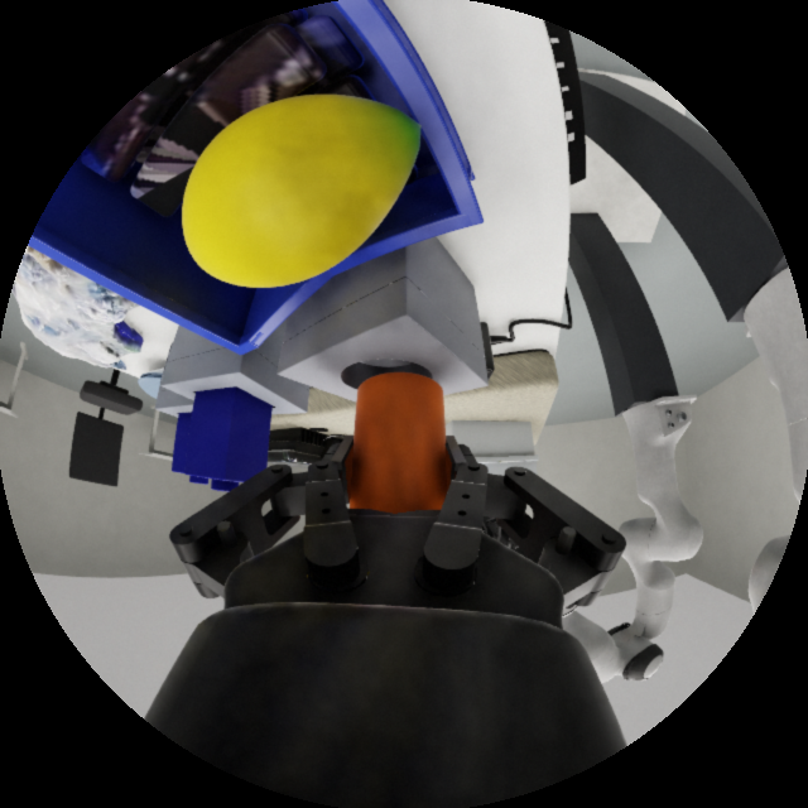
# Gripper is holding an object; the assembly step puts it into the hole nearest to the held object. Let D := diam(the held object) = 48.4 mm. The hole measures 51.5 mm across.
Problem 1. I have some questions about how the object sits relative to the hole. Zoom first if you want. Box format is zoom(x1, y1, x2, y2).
zoom(260, 300, 510, 550)
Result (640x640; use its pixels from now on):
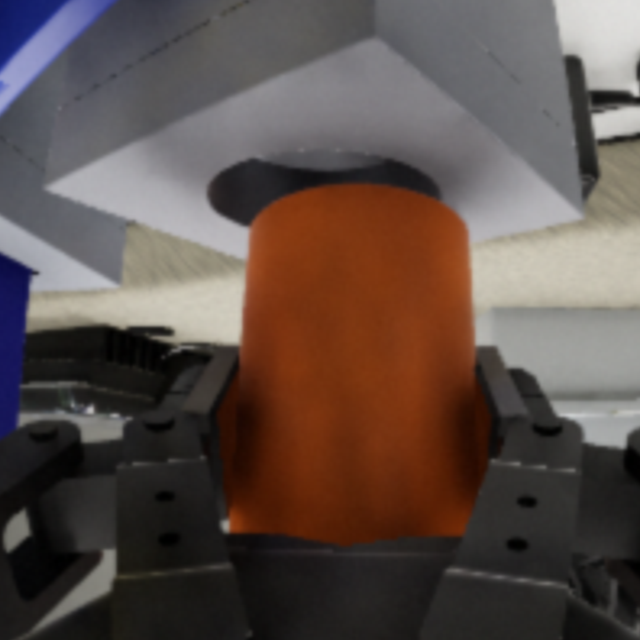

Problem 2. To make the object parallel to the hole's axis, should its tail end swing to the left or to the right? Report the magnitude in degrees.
1° right

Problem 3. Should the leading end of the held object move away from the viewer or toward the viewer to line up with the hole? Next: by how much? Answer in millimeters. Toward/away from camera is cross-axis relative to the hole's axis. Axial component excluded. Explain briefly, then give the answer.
Leading end at [359, 239], hole at [323, 201]
Gap along the axis ≈ 9.1 mm
Pushed straight in, it lands at [359, 201]
Its miss has a component of 0.9 px toward the viewer
Scale that way ≈ 1.67 px/mm
Offset = 0.9 / 1.67 = 0.5 mm
=> 0.5 mm away

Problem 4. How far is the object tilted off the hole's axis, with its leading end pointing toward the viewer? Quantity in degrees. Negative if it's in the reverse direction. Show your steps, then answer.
If it were straight, the object would be seen about 71° from end-on
It's seen about 63° from end-on
Its tail end leans 71 - 63 = 8° toward the viewer, so its leading end points away from the viewer
=> -8

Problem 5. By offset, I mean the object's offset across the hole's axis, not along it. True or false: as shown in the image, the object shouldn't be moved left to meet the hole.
False

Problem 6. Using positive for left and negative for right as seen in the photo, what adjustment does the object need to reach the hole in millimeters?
+8.0 mm

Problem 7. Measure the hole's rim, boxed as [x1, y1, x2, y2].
[207, 150, 440, 239]

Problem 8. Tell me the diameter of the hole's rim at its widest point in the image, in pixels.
233

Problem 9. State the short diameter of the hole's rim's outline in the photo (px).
89

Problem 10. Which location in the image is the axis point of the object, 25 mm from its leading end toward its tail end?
[357, 347]

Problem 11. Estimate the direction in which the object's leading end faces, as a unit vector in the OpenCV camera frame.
[0.01, -0.91, 0.42]

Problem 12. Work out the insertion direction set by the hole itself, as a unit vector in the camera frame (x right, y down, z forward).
[-0.01, -0.96, 0.29]

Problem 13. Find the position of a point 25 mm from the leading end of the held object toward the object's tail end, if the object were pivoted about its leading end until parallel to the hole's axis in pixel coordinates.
[359, 351]

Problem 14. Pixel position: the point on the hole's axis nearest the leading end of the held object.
[323, 240]

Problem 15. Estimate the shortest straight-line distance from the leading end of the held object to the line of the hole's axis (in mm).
8.0
